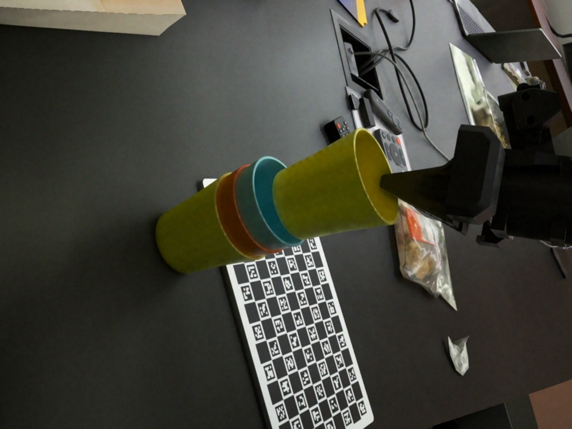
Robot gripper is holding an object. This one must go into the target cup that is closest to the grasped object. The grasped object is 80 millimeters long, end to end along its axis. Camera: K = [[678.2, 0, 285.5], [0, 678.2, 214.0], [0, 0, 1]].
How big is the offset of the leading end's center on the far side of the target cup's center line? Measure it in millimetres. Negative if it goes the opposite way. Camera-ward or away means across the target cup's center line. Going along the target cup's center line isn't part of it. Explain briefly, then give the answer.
Leading end at (289, 206), target cup at (282, 200)
Gap along the axis ≈ 3.2 mm
Pushed straight in, it lands at (286, 207)
Its miss has a component of 1.7 px away from the camera
Scale that way ≈ 0.6 px/mm
Offset = 1.7 / 0.6 = 2.8 mm
Answer: +2.8

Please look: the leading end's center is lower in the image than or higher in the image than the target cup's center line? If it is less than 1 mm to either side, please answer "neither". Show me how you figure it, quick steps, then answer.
Leading end at (289, 206), target cup at (282, 200)
Gap along the axis ≈ 3.2 mm
Pushed straight in, it lands at (286, 207)
Its miss has a component of 7.9 px down in the image
Scale that way ≈ 1.21 px/mm
Offset = 7.9 / 1.21 = 6.5 mm
Answer: lower

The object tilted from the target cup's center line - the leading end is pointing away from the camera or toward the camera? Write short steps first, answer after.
Leading end at (289, 206)
50 mm back along its center line: (343, 187)
If it were straight, that would be at (341, 186)
The difference has a component of 1.6 px away from the camera
At about 0.53 px/mm, that's 1.6 / 0.53 = 3.0 mm
Its tail end leans asin(3.0 / 50) = 3° that way, so its leading end points toward the camera
Answer: toward

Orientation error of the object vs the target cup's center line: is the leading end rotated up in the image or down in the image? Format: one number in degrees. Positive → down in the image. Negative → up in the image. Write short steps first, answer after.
Leading end at (289, 206)
50 mm back along its center line: (343, 187)
If it were straight, that would be at (341, 186)
The difference has a component of 2.3 px down in the image
At about 1.26 px/mm, that's 2.3 / 1.26 = 1.8 mm
Its tail end leans asin(1.8 / 50) = 2° that way, so its leading end points up in the image
Answer: -2

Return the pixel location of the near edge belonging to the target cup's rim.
(260, 209)

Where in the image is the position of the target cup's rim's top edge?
(265, 158)

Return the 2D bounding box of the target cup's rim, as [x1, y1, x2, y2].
[254, 158, 307, 243]

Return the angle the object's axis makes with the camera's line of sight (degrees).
64°

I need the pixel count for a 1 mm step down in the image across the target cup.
1.2

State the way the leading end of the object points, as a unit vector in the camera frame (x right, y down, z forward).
[-0.85, 0.29, 0.44]

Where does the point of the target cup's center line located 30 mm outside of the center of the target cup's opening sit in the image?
(312, 188)
